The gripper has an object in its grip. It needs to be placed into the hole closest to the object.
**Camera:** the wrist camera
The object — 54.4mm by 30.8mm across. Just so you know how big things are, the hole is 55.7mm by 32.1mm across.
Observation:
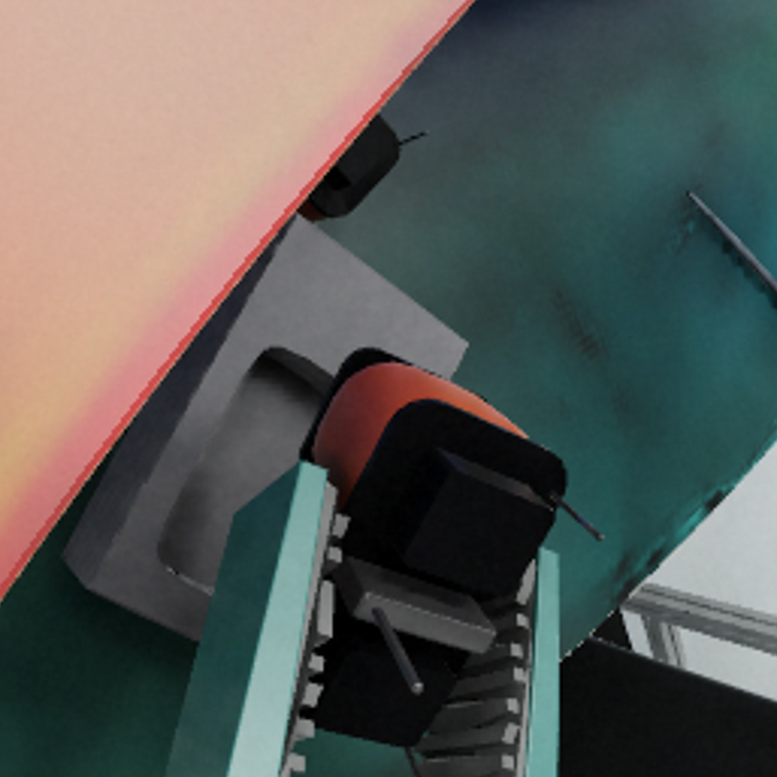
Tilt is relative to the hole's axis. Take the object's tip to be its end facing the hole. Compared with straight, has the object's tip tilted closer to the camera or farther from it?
Farther from the camera.
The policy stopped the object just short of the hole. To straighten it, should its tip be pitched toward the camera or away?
Its tip should be pitched toward the camera.
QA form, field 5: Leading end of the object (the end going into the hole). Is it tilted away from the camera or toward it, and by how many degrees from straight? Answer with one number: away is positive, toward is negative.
9°
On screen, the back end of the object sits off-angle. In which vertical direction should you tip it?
Up
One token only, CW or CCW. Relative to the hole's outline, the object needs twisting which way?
CW
